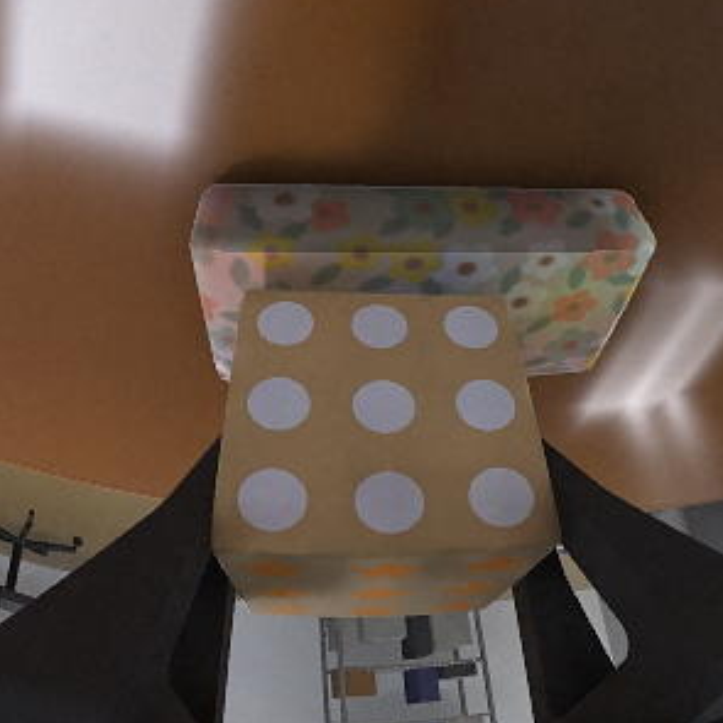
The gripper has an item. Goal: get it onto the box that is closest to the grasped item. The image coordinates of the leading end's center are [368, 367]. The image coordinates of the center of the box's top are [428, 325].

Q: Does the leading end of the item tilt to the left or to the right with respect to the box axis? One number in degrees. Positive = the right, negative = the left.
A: 2
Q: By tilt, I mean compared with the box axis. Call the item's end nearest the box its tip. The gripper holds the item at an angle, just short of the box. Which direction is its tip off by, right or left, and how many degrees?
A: Right, 2 degrees
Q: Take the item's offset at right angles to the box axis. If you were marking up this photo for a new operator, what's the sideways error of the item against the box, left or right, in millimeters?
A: Left, 15 mm
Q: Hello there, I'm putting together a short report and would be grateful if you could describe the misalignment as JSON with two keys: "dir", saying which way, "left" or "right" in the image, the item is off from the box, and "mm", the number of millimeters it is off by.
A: {"dir": "left", "mm": 15}
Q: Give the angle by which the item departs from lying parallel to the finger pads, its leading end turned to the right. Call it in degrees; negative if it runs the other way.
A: 0
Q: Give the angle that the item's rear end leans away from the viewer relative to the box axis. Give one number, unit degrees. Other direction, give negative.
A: -1
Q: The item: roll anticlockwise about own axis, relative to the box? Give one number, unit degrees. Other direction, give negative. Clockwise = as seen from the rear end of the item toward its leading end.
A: 0
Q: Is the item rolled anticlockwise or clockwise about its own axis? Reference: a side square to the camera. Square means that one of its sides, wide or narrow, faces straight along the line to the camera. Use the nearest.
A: clockwise
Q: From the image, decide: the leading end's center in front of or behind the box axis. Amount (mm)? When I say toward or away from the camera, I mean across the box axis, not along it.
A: 5 mm behind
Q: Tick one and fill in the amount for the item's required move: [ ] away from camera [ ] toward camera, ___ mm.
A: Toward camera, 5 mm
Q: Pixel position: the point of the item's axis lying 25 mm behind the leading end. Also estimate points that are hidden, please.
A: [372, 461]
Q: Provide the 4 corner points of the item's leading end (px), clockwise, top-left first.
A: [243, 285], [506, 292], [459, 421], [261, 418]
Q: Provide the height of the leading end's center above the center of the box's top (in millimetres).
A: 6
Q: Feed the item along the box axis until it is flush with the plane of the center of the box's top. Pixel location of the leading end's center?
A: [366, 346]
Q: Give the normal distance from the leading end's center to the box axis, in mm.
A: 16
